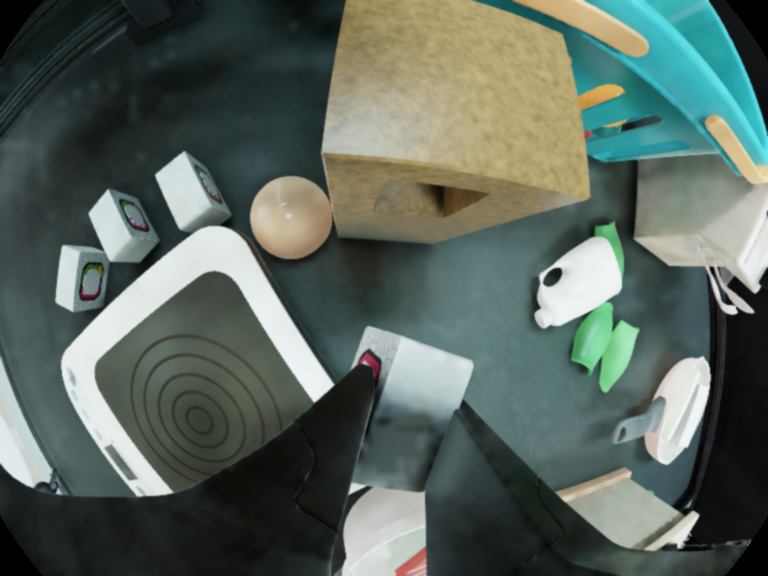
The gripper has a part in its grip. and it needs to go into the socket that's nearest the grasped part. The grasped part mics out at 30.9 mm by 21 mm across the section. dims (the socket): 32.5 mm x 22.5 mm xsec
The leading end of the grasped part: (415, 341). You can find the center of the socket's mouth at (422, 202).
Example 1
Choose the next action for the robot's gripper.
Swing the part's rear end 15.2° to the right and 13.2° further from the camera, pivoting on its leading end. Roll it 8.8° anticlockwise, as seen from its rear end. Shift the part 5 mm nearer to the camera. Then push it straight in.

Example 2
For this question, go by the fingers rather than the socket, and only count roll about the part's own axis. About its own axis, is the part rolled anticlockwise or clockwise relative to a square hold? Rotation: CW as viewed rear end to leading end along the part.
clockwise

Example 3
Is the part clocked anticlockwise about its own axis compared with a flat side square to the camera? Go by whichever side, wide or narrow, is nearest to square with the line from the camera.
no

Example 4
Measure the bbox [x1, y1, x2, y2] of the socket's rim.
[371, 179, 493, 218]

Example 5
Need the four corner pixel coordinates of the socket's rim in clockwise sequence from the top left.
(385, 179), (493, 193), (444, 218), (371, 211)

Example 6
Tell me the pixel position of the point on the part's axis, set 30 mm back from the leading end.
(377, 443)

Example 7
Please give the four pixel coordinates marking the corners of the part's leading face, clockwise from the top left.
(366, 325), (402, 335), (476, 361), (423, 345)

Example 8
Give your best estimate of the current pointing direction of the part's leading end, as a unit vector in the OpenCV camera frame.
[0.34, -0.93, 0.14]

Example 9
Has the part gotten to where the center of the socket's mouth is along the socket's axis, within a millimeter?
no

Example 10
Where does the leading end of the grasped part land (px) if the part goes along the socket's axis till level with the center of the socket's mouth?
(423, 207)

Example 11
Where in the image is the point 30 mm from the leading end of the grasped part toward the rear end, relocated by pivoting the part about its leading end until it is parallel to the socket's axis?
(406, 439)
